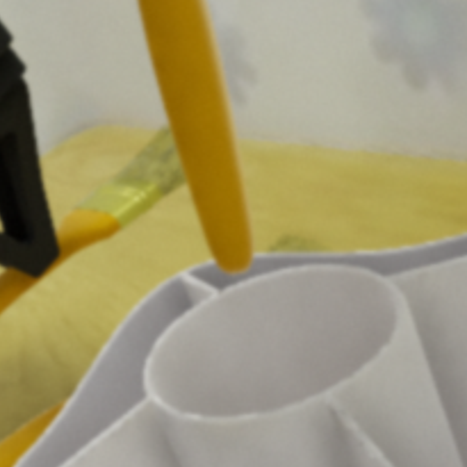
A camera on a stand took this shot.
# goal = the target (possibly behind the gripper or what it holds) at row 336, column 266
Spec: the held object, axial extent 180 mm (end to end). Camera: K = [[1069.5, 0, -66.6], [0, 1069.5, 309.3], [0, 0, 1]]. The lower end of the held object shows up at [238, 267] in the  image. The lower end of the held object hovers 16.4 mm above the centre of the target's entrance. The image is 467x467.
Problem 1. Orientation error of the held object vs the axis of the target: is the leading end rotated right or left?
left
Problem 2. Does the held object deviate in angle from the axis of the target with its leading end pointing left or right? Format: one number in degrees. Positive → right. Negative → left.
-7
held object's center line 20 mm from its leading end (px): [214, 170]
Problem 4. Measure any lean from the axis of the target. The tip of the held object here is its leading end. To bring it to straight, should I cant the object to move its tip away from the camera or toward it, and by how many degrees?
Tip away from the camera, 6°
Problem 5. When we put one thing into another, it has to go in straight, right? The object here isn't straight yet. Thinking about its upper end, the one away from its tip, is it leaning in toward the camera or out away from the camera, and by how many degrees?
Out away from the camera, 6 degrees.
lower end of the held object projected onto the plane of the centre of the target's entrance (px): [266, 336]
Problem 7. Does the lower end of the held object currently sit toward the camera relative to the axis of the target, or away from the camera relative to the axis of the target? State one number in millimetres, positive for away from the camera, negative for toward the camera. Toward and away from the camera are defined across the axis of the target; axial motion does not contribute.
0.3
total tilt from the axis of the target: 9°
